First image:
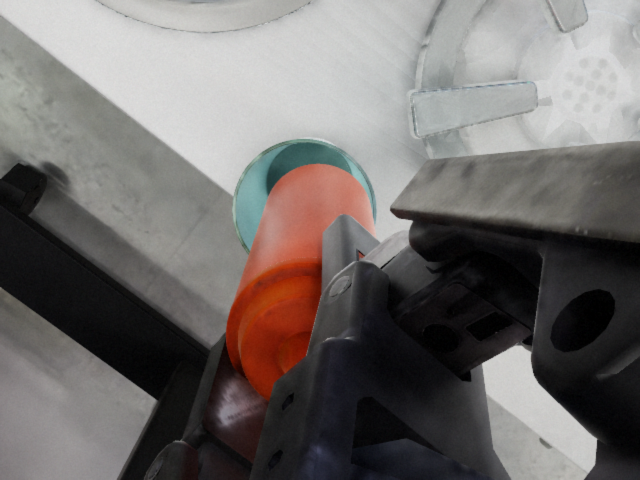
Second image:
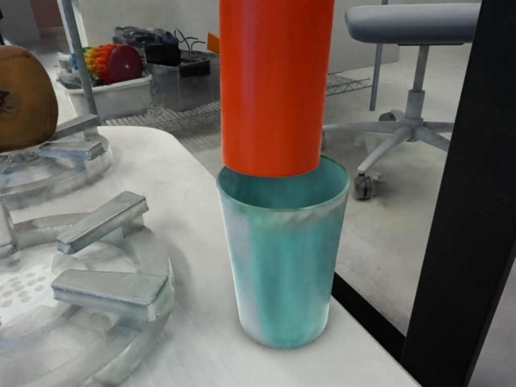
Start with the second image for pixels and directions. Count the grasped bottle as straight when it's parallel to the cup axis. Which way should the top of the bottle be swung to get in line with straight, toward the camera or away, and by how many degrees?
Toward the camera, 6.8°
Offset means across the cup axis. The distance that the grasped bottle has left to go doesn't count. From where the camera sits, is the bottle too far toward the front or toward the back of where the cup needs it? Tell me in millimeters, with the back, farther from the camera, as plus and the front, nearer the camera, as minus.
+1.8 mm
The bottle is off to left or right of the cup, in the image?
Left
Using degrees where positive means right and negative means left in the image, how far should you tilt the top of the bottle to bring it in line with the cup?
-3.1°
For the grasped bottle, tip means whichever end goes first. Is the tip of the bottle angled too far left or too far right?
Too far left
